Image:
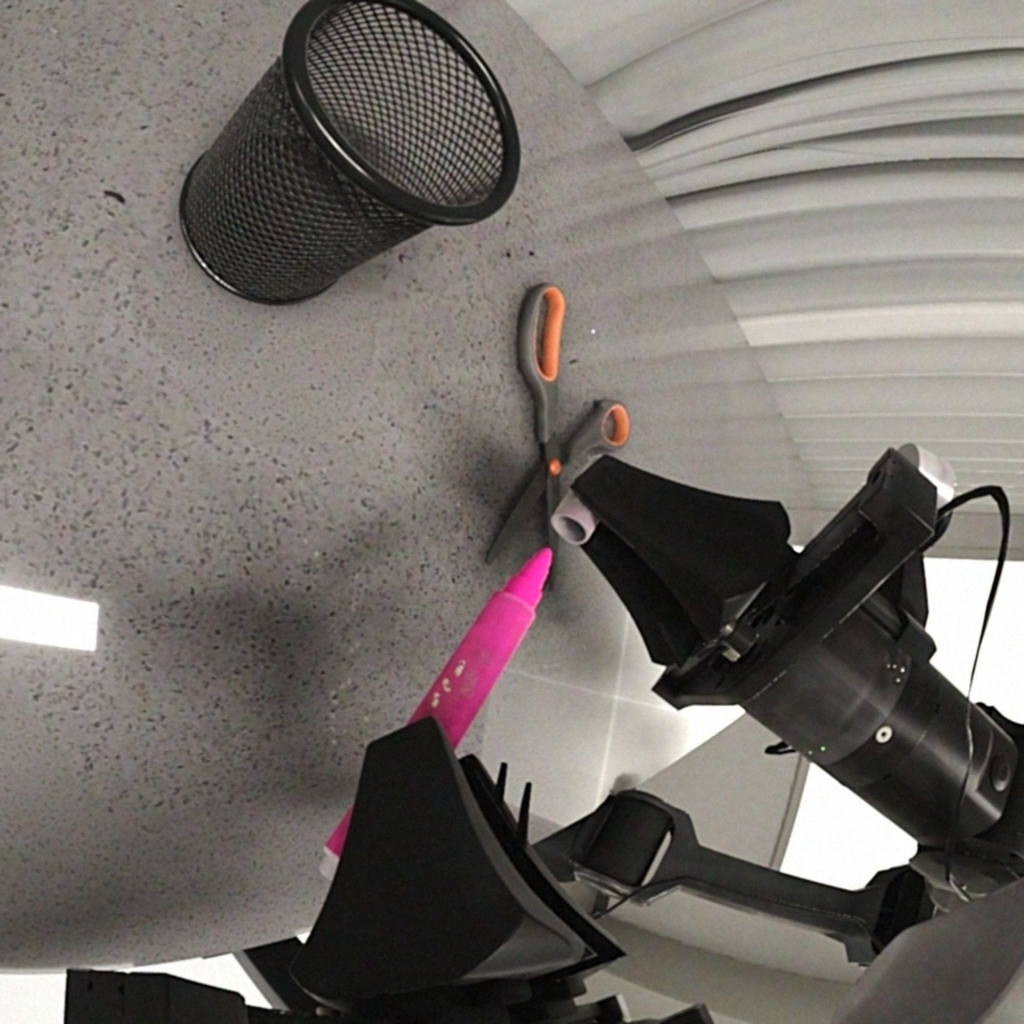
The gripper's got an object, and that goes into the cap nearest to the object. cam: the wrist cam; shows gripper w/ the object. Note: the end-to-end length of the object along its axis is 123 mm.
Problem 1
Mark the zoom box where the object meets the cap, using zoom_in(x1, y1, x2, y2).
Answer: zoom_in(480, 500, 620, 640)
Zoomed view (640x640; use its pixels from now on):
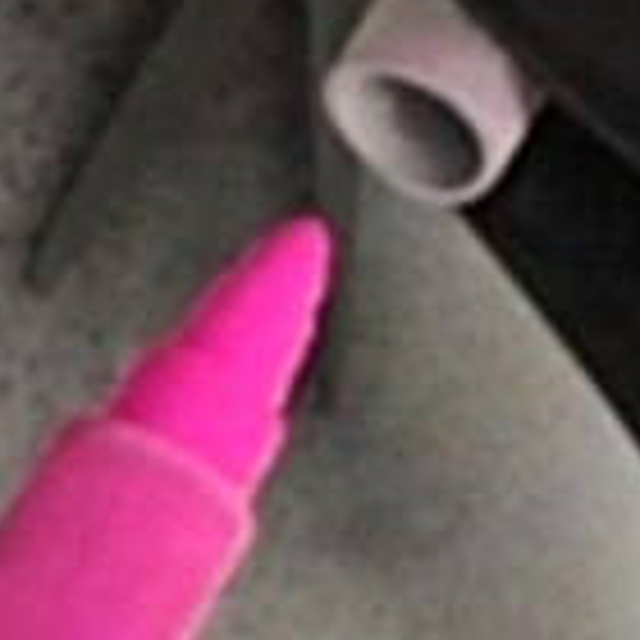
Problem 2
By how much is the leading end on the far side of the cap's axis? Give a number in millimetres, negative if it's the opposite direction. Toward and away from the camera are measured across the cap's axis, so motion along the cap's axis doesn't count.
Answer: 2
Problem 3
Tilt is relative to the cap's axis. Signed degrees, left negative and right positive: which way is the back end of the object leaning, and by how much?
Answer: +2°
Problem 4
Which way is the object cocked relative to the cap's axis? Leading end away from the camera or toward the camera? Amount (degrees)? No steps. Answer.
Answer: away, 2 degrees
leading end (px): (313, 224)
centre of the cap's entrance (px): (412, 133)
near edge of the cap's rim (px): (439, 93)
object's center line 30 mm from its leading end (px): (120, 541)
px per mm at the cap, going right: 13.1
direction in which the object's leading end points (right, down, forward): [0.47, -0.68, 0.57]
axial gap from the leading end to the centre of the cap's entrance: 11 mm
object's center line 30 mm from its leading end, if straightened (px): (102, 535)
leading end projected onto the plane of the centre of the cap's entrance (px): (379, 126)
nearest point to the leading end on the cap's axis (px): (346, 233)
